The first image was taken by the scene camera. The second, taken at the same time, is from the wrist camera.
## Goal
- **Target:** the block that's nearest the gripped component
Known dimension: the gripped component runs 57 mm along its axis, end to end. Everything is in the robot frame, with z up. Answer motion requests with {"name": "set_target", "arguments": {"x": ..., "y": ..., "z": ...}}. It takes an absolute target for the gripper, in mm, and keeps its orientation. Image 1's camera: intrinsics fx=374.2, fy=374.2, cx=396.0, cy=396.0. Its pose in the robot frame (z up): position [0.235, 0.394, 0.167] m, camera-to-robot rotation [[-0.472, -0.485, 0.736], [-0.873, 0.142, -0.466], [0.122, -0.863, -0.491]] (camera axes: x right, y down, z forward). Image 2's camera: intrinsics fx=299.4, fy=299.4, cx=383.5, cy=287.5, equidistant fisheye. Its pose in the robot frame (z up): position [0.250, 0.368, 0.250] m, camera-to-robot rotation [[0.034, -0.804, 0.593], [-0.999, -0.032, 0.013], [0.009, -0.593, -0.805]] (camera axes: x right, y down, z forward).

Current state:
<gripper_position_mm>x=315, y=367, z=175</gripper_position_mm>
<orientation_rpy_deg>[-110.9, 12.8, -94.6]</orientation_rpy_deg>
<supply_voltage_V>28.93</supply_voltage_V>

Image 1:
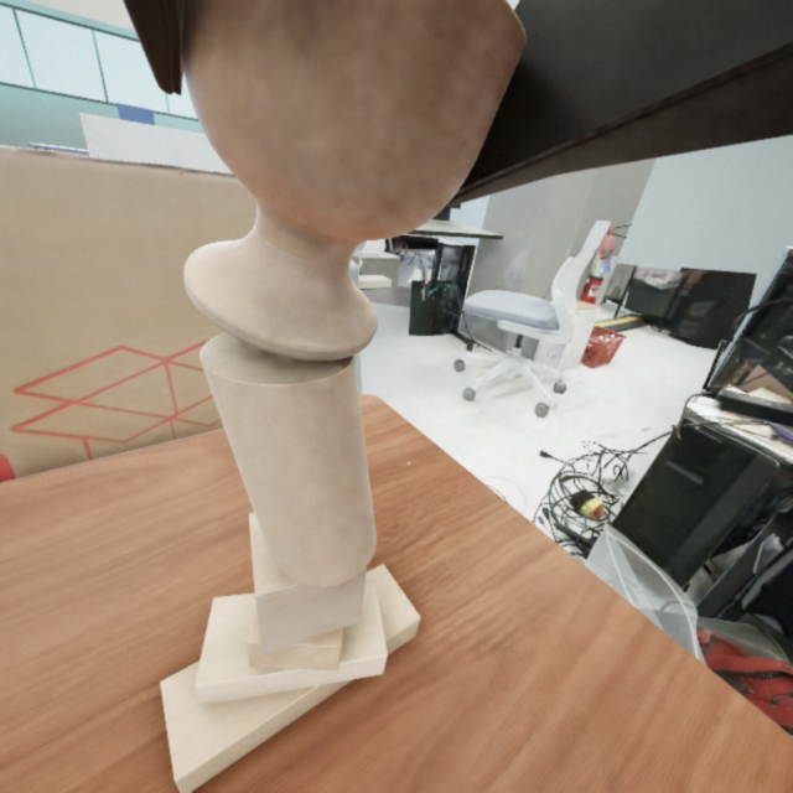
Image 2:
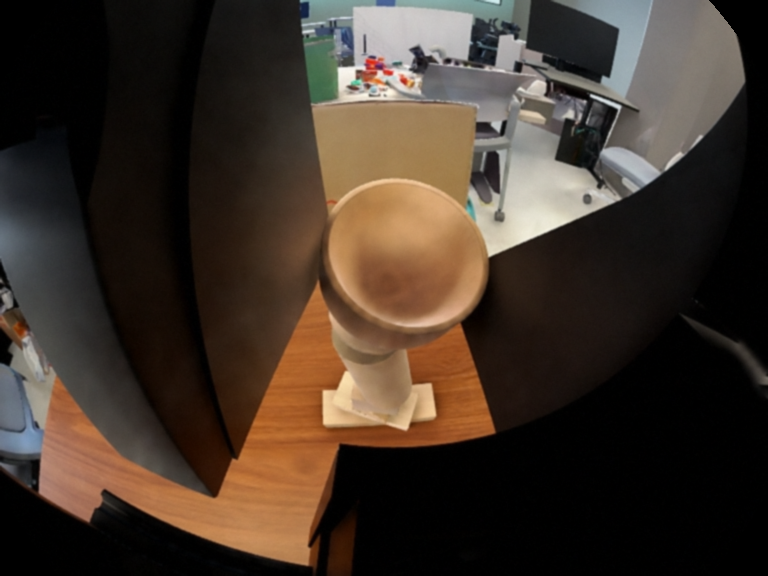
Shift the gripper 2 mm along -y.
{"name": "set_target", "arguments": {"x": 315, "y": 365, "z": 175}}
